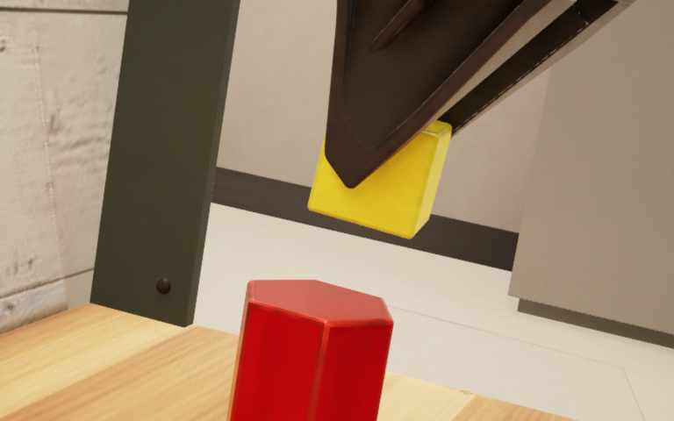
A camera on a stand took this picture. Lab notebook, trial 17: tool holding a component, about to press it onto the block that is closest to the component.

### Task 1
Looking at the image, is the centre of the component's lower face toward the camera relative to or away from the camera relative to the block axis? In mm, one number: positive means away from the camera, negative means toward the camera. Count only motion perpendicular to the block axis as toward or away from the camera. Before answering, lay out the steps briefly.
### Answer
Bottom at (368, 216), block at (319, 298)
Gap along the axis ≈ 19.0 mm
Pushed straight on, it lands at (357, 282)
Its miss has a component of 21.9 px away from the camera
Scale that way ≈ 0.89 px/mm
Offset = 21.9 / 0.89 = 24.6 mm
=> +24.6
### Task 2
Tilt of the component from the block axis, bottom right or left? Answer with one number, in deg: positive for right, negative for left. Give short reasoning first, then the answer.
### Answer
Bottom at (368, 216)
10 mm back along its center line: (377, 181)
If it were straight, that would be at (374, 180)
The difference has a component of 3.0 px right
At about 3.66 px/mm, that's 3.0 / 3.66 = 0.8 mm
Its rear end leans asin(0.8 / 10) = 5° that way, so its bottom points left
=> -5
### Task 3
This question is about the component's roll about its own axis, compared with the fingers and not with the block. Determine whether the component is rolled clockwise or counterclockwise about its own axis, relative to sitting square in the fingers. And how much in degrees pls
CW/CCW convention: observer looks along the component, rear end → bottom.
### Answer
counterclockwise, 12°
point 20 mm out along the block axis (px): (331, 223)
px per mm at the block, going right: 3.9
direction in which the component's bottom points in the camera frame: [-0.24, 0.95, 0.21]
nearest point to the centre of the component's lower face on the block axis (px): (330, 227)
